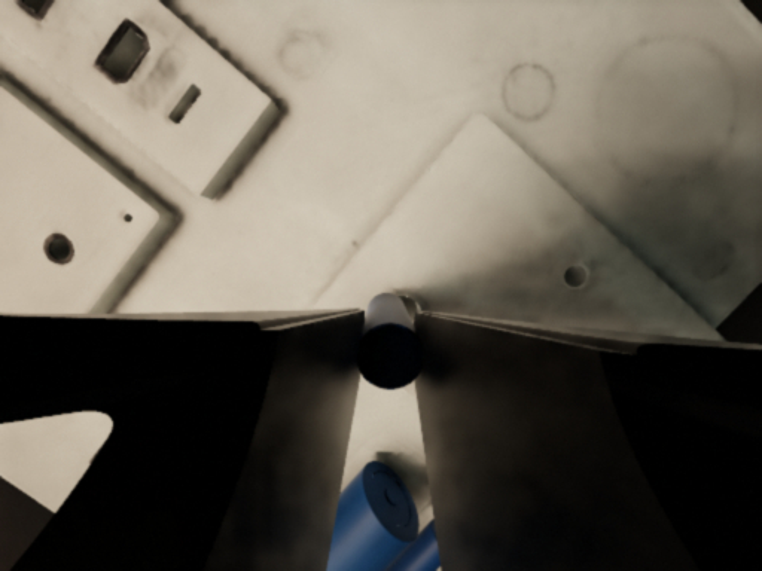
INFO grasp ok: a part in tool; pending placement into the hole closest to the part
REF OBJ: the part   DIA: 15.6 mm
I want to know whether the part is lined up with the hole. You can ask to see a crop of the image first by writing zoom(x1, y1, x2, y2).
zoom(350, 220, 500, 370)
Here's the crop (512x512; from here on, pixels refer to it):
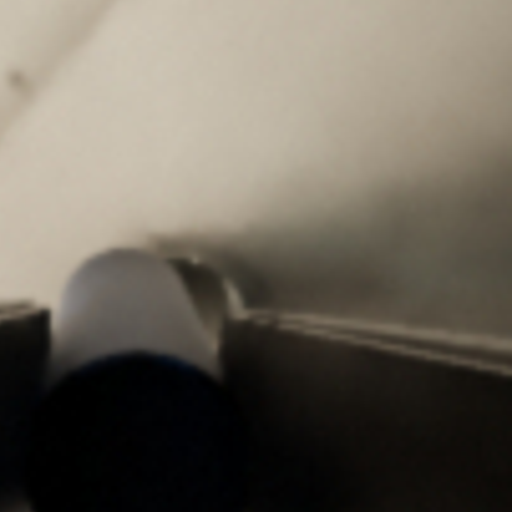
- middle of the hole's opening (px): (175, 328)
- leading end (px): (124, 311)
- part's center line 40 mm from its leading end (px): (134, 422)
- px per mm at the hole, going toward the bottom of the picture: 8.0
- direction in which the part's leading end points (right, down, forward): [0.00, -0.11, 0.99]
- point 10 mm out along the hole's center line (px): (183, 348)
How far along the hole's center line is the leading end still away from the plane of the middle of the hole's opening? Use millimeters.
Hard to tell when looking along the axis: probably 0 to 4 mm. A side view would help.
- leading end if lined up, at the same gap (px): (176, 330)
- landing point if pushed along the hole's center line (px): (124, 309)
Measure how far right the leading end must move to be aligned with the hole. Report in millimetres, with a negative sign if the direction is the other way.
6
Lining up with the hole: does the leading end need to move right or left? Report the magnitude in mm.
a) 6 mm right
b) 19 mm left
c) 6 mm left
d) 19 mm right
a
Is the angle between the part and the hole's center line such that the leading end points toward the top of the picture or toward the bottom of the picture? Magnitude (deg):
up, 1°
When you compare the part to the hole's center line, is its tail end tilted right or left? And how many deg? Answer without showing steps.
left, 1°
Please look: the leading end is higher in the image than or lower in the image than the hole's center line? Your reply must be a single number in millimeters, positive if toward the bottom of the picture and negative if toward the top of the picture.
-2
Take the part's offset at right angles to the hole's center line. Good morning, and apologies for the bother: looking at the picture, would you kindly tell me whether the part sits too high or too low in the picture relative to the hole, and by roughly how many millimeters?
Too high, by 2 mm
